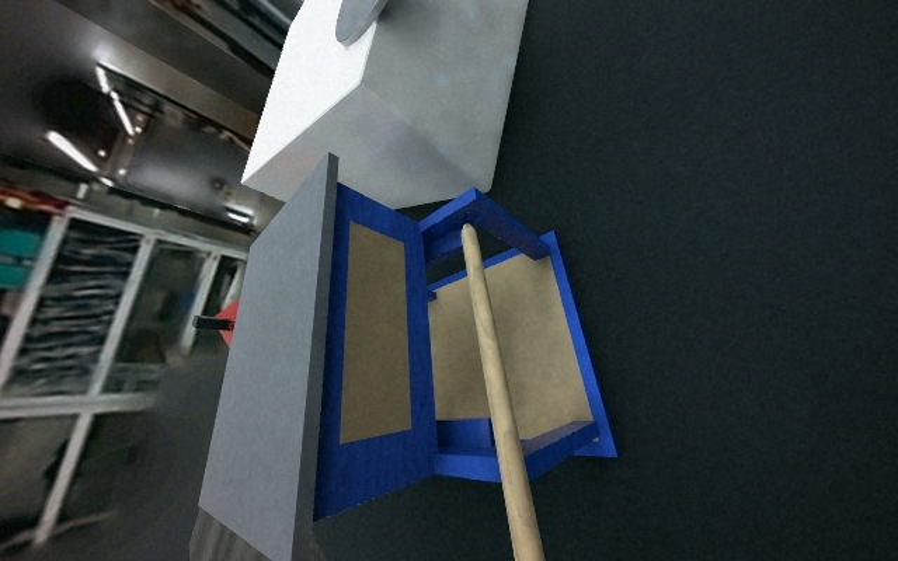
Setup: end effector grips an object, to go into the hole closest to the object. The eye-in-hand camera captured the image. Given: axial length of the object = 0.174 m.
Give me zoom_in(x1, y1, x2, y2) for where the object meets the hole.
zoom_in(380, 140, 530, 290)
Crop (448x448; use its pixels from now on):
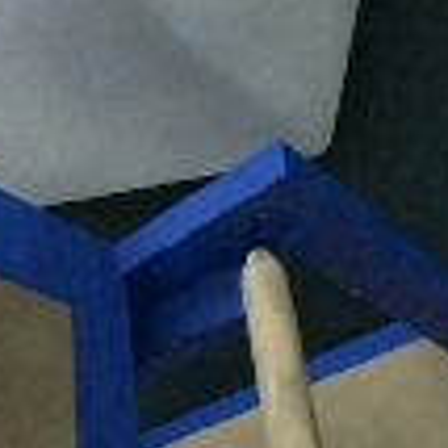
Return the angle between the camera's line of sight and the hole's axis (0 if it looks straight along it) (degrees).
56.0°
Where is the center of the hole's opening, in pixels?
[275, 228]
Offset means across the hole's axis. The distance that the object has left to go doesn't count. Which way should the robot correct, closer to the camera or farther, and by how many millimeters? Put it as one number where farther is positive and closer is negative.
-2.8 mm
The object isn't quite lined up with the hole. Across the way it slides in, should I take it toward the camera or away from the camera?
toward
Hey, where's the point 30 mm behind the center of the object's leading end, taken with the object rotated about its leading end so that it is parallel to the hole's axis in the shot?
[281, 400]
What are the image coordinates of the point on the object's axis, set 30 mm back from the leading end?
[283, 382]
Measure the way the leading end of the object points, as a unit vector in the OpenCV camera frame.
[-0.10, -0.83, 0.55]
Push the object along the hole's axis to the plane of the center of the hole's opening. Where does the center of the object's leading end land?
[256, 240]
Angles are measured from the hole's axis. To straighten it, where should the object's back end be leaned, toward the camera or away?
It should be leaned away from the camera.
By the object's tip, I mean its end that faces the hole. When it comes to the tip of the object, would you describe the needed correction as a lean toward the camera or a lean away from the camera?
Toward
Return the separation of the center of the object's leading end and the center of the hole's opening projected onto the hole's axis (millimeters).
3.2 mm
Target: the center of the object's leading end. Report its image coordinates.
[259, 254]
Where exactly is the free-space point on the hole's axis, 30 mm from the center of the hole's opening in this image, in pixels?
[299, 373]
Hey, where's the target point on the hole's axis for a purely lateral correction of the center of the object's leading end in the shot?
[278, 242]
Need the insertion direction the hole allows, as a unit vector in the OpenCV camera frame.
[-0.10, -0.92, 0.37]
